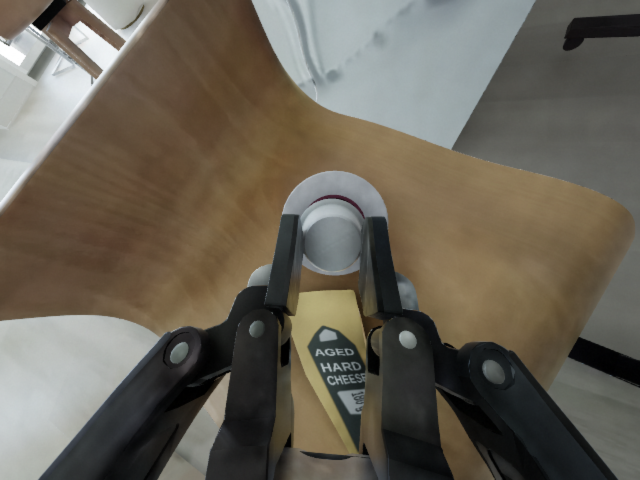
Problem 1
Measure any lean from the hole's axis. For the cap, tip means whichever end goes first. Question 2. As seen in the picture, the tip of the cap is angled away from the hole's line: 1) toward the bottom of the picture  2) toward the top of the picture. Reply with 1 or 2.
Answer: 1
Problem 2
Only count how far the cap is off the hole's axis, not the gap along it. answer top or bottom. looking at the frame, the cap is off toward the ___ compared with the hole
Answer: top
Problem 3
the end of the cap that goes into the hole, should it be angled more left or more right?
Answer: right
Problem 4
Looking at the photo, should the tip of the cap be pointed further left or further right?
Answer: It should be pointed further right.
